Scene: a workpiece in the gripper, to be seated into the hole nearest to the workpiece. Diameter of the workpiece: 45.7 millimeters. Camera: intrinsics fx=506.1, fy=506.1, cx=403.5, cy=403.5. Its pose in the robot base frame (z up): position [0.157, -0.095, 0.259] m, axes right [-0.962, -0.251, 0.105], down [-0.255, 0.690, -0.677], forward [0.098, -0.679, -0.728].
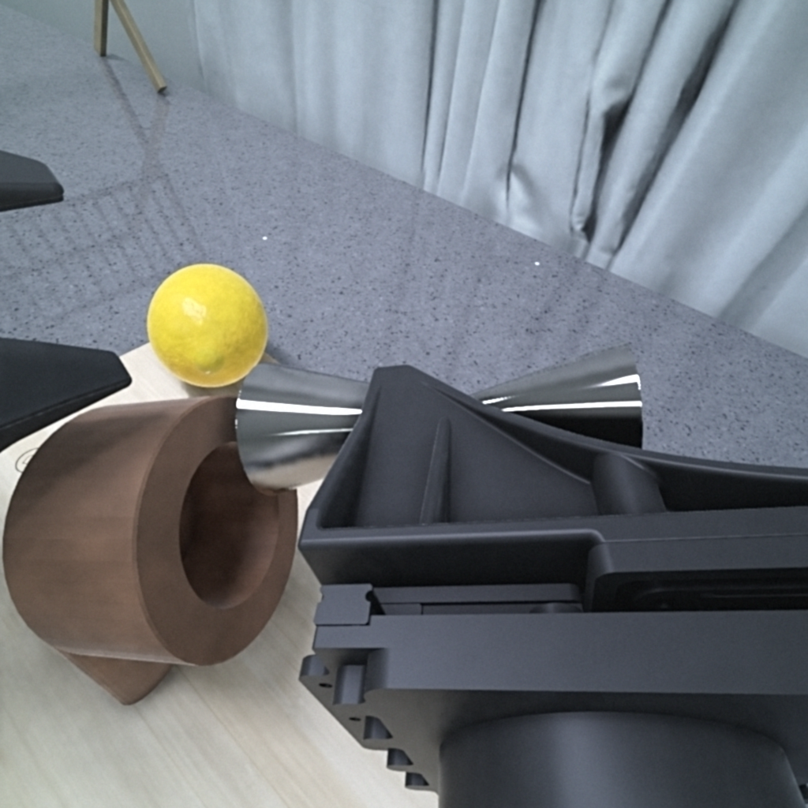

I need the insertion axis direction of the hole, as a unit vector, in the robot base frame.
[0.93, 0.09, -0.36]
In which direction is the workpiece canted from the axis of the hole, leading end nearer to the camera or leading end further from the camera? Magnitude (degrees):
nearer, 4 degrees
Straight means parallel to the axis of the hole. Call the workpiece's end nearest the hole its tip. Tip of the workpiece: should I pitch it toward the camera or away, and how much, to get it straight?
Away, 4°
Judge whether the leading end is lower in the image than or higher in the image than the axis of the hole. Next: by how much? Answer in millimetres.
higher, 30 mm
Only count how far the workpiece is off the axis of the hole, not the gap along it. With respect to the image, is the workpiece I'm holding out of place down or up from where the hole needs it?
up
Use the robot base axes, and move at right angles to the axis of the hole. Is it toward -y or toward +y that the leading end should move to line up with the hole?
+y
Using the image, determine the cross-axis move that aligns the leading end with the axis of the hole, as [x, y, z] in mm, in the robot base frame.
[-6.2, 31.1, -8.1]
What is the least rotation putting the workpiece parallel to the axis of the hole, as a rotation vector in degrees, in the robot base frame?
[-1, 3, -2]
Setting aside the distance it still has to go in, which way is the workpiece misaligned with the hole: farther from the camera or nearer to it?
Farther
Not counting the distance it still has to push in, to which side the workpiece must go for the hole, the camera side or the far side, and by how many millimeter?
To the camera side, 13 mm.
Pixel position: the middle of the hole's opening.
[236, 522]
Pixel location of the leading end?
[270, 428]
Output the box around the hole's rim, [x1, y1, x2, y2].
[179, 441, 279, 608]
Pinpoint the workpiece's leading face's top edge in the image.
[270, 362]
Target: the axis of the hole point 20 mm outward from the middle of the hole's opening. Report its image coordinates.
[293, 522]
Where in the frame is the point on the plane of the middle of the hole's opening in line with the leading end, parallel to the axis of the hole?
[259, 429]
